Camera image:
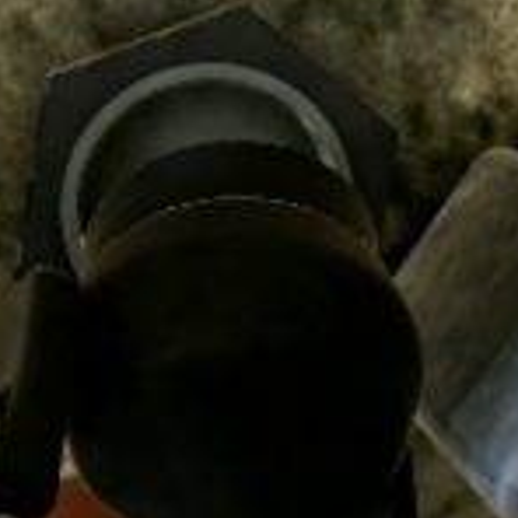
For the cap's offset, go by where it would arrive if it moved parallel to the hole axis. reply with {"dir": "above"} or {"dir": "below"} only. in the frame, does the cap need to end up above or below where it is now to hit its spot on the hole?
{"dir": "above"}

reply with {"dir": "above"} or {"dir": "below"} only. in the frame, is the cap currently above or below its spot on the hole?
{"dir": "below"}

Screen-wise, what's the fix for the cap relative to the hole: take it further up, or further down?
Take it further up on the screen.

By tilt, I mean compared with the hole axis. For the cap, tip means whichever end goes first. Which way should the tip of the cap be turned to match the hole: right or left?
Left

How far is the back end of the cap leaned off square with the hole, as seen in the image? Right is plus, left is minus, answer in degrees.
-5°

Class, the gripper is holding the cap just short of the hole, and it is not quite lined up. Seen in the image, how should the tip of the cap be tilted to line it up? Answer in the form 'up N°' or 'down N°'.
down 26°

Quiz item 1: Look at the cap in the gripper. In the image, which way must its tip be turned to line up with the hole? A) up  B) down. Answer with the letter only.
B
